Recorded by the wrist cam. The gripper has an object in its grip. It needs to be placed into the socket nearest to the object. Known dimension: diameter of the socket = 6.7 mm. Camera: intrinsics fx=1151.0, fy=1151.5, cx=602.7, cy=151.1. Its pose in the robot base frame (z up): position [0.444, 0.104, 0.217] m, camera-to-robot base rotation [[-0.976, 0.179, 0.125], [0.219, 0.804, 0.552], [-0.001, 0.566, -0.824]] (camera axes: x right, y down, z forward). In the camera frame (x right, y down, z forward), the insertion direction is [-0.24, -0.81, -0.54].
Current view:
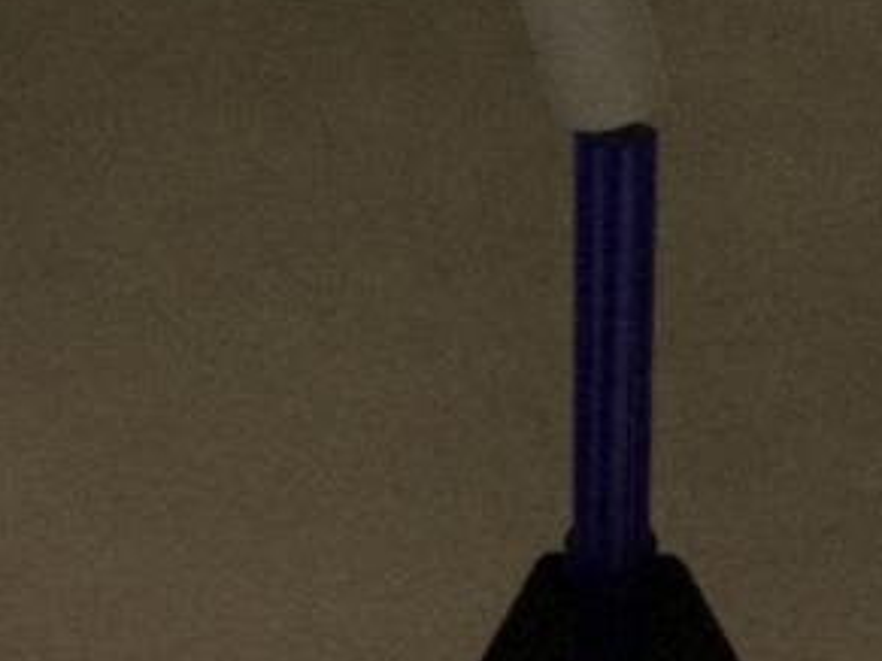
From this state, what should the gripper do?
Swing the object's back end 15 deg to the right and 10 deg further from the camera, pivoting on its leading end. Shift the object 1.5 mm further from the camera. Then push it straight in.
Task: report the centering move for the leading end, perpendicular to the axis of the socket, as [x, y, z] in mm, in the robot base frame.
[-0.1, 0.0, -1.6]
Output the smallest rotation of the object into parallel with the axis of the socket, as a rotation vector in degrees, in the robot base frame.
[-12, 0, 14]
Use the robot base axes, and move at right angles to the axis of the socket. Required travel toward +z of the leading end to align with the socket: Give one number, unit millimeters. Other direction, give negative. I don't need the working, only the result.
-1.6
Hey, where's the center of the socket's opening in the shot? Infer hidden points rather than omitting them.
(610, 98)
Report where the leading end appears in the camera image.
(615, 133)
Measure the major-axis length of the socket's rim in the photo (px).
96 px
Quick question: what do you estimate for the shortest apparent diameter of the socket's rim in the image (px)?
48 px
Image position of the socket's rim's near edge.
(617, 122)
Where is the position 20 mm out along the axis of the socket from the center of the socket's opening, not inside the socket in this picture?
(669, 304)
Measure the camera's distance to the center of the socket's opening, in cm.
8.2 cm
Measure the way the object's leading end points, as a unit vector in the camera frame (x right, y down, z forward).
[0.01, -0.93, -0.38]
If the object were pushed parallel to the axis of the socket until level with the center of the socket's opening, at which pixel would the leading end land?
(609, 110)
